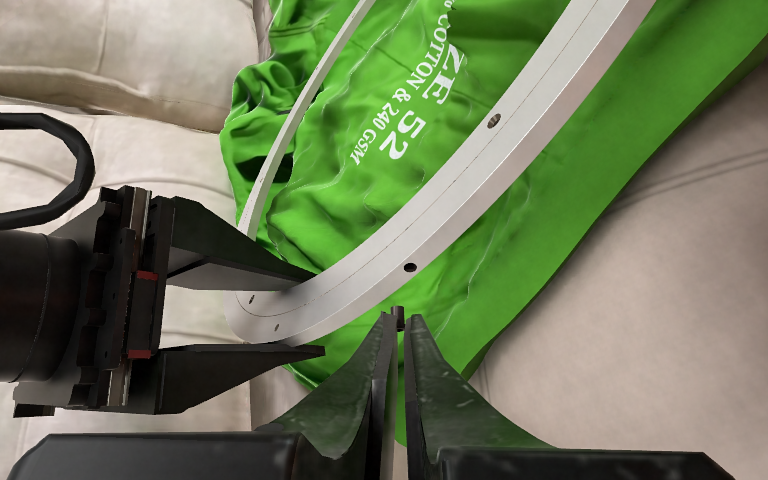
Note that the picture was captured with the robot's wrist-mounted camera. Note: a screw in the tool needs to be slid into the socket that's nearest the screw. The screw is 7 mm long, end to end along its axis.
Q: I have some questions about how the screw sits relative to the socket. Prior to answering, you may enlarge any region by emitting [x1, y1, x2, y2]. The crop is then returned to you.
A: [330, 250, 450, 370]
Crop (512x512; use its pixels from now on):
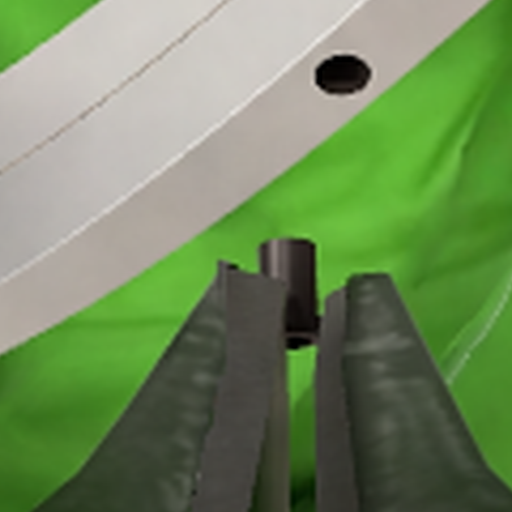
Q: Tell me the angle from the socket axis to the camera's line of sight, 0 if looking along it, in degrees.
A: 44.5°
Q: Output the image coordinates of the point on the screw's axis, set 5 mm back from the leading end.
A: (289, 313)
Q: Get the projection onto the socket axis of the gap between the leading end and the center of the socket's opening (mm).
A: 17.4 mm
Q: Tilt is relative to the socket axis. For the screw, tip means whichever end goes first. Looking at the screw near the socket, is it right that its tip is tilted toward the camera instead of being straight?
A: Yes
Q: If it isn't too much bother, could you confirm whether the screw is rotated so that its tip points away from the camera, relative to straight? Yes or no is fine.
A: No
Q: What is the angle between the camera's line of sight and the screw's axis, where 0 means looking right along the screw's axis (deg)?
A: 70.5°
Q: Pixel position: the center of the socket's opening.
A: (342, 75)
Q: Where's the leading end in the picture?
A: (286, 246)
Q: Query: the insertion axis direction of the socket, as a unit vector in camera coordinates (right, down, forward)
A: [-0.01, -0.66, 0.75]
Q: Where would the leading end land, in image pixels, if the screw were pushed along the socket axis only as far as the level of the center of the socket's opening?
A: (279, 77)
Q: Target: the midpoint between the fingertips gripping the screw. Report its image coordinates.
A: (294, 260)
